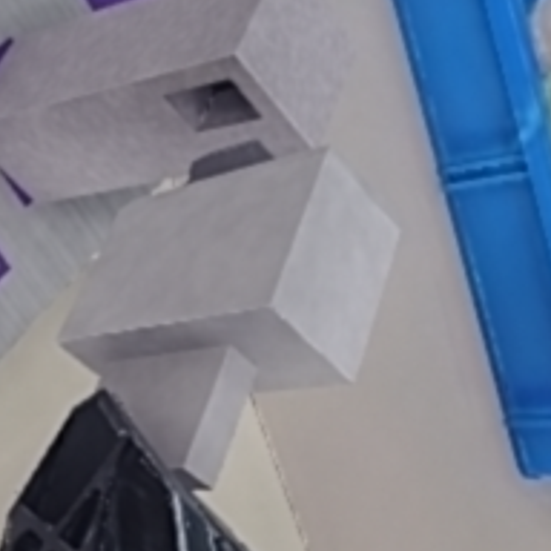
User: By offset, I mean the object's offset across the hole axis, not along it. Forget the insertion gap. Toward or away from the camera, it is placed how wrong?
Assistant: Too much toward the camera
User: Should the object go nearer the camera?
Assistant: No
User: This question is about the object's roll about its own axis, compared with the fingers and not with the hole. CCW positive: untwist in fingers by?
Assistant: -5.2°
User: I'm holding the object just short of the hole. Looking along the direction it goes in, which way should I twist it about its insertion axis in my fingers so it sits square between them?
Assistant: Clockwise
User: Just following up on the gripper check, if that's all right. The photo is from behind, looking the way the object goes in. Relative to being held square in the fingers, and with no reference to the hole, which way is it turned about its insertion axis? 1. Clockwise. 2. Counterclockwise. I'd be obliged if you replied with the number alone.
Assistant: 2
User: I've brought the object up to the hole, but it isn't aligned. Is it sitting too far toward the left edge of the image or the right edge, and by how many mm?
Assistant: The right edge, 8.0 mm
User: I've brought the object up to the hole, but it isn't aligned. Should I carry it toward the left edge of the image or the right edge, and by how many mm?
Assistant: The left edge, 8.0 mm
